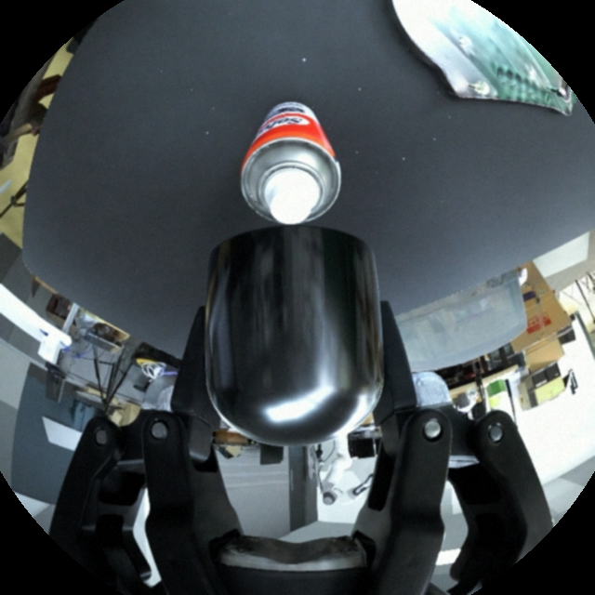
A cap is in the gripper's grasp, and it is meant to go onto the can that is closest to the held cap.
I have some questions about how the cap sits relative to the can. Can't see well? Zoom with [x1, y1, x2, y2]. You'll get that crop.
[100, 140, 440, 480]
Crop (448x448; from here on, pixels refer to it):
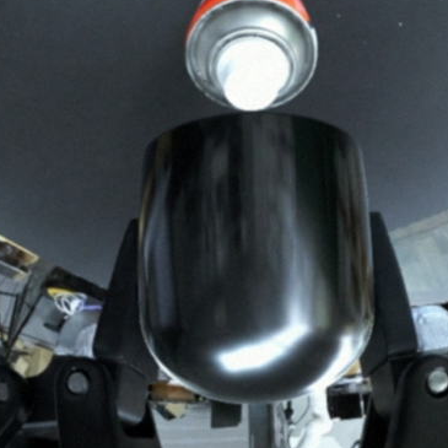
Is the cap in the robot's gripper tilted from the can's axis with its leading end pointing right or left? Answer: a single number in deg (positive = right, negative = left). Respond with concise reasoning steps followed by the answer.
Leading end at [252, 167]
50 mm back along its center line: [259, 378]
If it were straight, that would be at [254, 389]
The difference has a component of 6.8 px right
At about 5.06 px/mm, that's 6.8 / 5.06 = 1.3 mm
Its back end leans asin(1.3 / 50) = 1° that way, so its leading end points left
Answer: -1
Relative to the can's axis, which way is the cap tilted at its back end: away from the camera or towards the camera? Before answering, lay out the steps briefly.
If it were straight, the cap would be seen about 46° from end-on
It's seen about 69° from end-on
Its back end leans 69 - 46 = 23° away from the camera, so its leading end points towards the camera
Answer: away
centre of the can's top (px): [250, 90]
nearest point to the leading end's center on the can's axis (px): [250, 165]
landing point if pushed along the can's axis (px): [251, 92]
